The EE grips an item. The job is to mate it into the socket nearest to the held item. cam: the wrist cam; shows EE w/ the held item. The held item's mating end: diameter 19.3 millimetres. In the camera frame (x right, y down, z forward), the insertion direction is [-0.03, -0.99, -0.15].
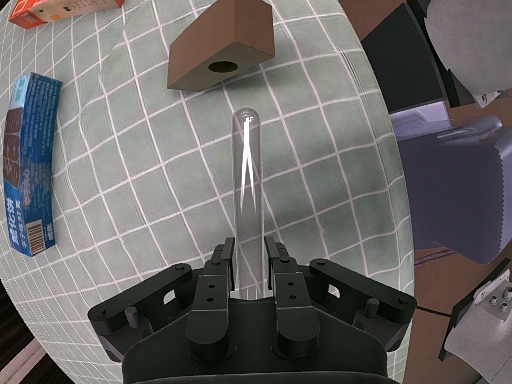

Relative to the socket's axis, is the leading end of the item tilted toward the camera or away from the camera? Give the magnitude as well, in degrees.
0.0°
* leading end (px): (245, 105)
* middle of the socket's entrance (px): (223, 67)
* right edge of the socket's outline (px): (238, 66)
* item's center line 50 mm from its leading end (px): (247, 182)
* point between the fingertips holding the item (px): (250, 253)
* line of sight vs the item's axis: 76.3°
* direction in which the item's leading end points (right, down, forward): [-0.02, -0.99, -0.15]
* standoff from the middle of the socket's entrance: 2.83 cm
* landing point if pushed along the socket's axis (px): (245, 66)
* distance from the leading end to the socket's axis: 1.46 cm
